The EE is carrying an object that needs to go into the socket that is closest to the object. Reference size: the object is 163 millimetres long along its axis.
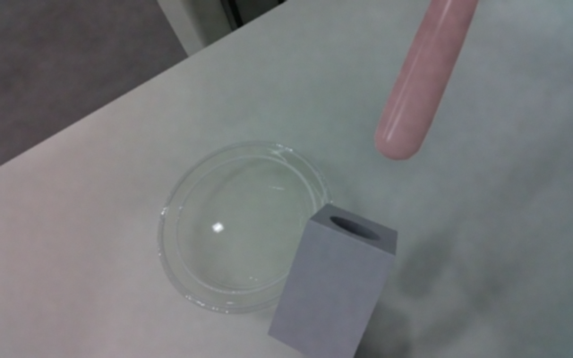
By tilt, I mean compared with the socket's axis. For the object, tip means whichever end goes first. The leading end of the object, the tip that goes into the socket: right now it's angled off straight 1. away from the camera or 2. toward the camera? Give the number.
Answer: 2
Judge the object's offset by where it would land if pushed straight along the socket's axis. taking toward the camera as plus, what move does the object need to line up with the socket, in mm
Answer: +6 mm
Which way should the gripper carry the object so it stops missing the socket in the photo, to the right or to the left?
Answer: It should carry it to the left.
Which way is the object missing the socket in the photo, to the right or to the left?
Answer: It's missing it to the right.
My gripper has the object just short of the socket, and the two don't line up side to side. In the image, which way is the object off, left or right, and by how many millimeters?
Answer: Right, 2 mm
